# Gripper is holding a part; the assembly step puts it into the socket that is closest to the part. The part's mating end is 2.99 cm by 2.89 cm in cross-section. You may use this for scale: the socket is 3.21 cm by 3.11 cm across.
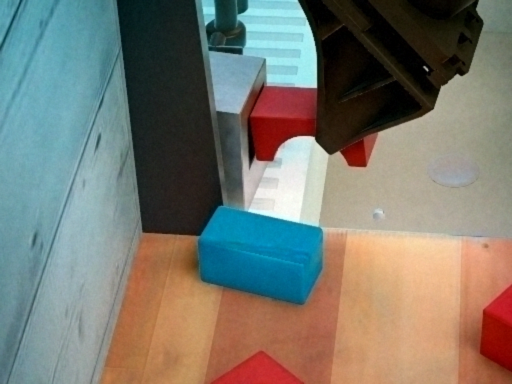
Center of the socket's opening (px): (256, 125)
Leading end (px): (260, 122)
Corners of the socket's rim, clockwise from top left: (263, 84), (265, 131), (249, 166), (247, 119)
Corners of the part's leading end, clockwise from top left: (264, 84), (270, 129), (256, 161), (248, 116)
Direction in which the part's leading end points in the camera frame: [-0.95, -0.06, 0.29]
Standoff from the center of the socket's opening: 2.0 mm
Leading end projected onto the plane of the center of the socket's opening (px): (256, 122)
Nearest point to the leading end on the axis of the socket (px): (260, 126)
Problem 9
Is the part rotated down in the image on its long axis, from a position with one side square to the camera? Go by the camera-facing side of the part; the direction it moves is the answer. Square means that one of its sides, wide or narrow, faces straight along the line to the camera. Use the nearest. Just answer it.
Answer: Yes
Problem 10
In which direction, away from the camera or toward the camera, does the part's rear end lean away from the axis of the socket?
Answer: Toward
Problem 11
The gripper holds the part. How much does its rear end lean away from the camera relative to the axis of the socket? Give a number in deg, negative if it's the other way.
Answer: -4
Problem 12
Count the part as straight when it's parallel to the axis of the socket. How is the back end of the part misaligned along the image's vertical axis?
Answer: Tilted up
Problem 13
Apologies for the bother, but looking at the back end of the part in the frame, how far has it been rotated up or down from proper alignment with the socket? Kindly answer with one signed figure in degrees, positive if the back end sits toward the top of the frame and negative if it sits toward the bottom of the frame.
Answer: +5°
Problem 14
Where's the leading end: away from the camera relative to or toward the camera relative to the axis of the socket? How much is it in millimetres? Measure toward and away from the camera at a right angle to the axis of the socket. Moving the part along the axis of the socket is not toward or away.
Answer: Hard to tell from this view: somewhere between 4.0 mm toward and 6.0 mm away. A closer look or another angle would help.
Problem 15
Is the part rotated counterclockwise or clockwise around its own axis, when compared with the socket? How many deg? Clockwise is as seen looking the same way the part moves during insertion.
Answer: Clockwise, 1°
